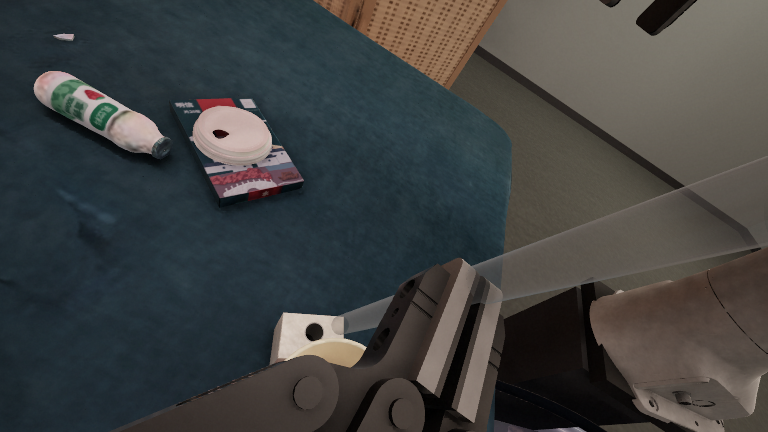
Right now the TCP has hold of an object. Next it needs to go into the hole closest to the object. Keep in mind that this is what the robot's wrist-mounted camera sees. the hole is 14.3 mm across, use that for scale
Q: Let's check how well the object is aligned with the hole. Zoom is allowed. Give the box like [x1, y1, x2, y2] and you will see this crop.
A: [260, 260, 400, 400]
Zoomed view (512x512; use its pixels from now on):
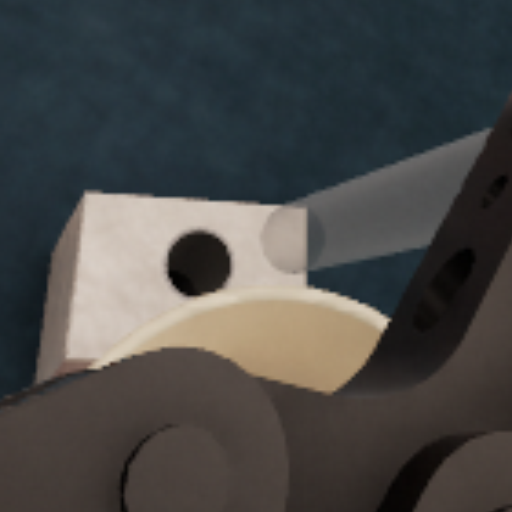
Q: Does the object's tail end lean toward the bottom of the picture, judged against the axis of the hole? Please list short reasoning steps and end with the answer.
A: Leading end at (293, 238)
50 mm back along its center line: (416, 202)
If it were straight, that would be at (408, 126)
The difference has a component of 71.0 px toward the bottom of the picture
At about 7.36 px/mm, that's 71.0 / 7.36 = 9.6 mm
Its tail end leans asin(9.6 / 50) = 11° that way, so its leading end points toward the top of the picture
Final answer: Yes
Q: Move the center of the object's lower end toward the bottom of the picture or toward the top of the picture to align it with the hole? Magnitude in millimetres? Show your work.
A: Leading end at (293, 238), hole at (199, 264)
Gap along the axis ≈ 71.3 mm
Pushed straight in, it lands at (189, 338)
Its miss has a component of 75.1 px toward the bottom of the picture
Scale that way ≈ 4.88 px/mm
Offset = 75.1 / 4.88 = 15.4 mm
Final answer: 15.4 mm up
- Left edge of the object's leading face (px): (261, 233)
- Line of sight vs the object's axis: 19°
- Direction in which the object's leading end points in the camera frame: [-0.44, 0.38, 0.81]
